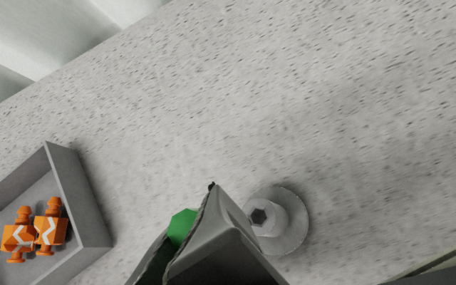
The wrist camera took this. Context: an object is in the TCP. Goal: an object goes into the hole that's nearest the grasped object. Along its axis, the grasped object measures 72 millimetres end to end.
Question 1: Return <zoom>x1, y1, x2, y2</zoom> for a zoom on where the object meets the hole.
<zoom>190, 160, 290, 260</zoom>
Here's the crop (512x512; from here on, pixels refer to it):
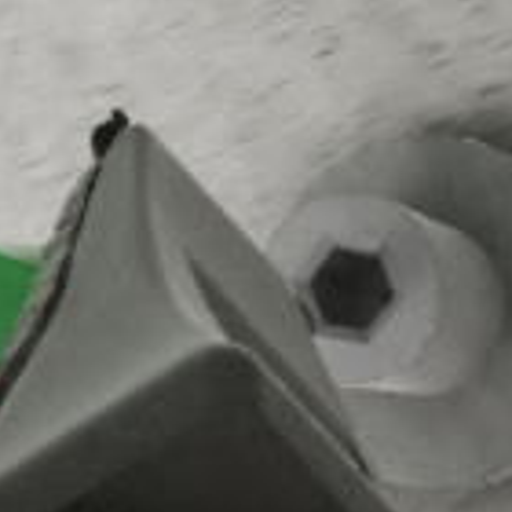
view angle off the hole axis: 18 degrees
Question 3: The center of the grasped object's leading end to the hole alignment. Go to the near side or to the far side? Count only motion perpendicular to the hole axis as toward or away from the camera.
far side
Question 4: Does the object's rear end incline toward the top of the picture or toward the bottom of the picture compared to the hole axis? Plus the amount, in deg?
Can't tell exactly from this view: somewhere between 0 degrees and 45 degrees down. A closer look or another angle would help.
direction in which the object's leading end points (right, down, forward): [0.37, 0.17, 0.91]
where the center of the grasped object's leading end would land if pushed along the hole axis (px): (344, 334)
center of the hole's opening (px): (347, 286)
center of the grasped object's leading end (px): (303, 326)
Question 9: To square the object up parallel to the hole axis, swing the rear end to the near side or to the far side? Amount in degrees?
Can't tell exactly from this view: probably between 33 degrees to the near side and 13 degrees to the far side. I'd look again from closer, or from another side.
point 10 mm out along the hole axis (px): (320, 279)
